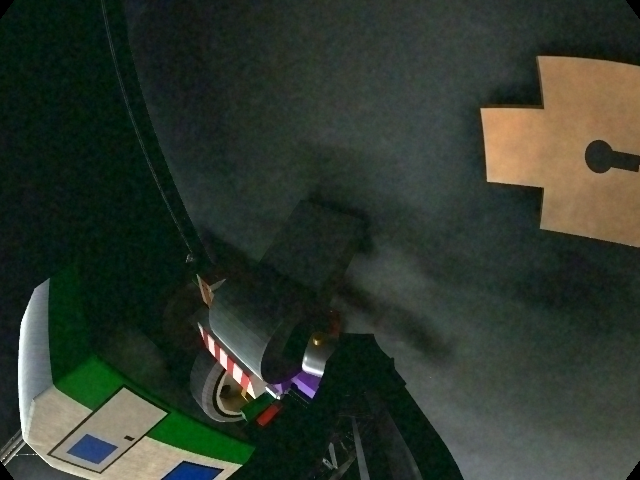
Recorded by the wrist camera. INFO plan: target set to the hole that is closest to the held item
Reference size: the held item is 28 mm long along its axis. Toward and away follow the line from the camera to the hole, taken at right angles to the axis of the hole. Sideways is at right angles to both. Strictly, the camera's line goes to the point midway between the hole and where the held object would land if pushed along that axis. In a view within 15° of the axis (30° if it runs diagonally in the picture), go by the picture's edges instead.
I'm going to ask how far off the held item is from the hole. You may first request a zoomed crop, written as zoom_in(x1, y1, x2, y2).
zoom_in(240, 270, 340, 370)
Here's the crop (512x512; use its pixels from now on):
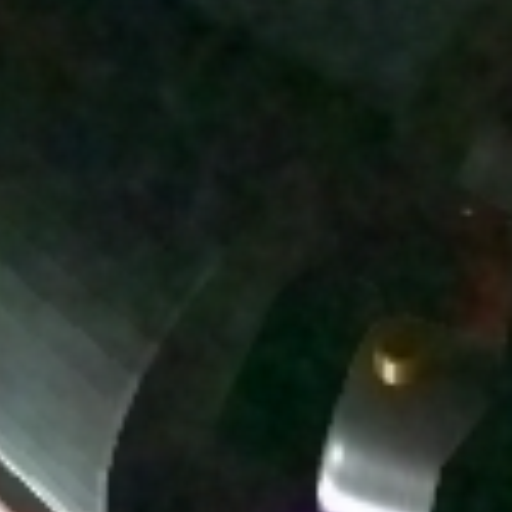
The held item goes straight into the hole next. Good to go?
Not yet. Tilt the held item's back end 18° toward the bottom of the picture and 13° toward the viewer, pivoting on its leading end. Then push it straight in.
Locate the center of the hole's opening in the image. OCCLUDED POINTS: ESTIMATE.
(303, 382)
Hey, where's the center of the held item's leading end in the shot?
(353, 414)
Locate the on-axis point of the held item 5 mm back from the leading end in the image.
(409, 430)
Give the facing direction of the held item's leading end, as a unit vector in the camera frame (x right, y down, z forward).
[-0.95, -0.20, 0.25]
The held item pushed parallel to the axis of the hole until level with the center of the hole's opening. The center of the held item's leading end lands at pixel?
(305, 380)
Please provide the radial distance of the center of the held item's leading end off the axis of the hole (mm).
0.3 mm
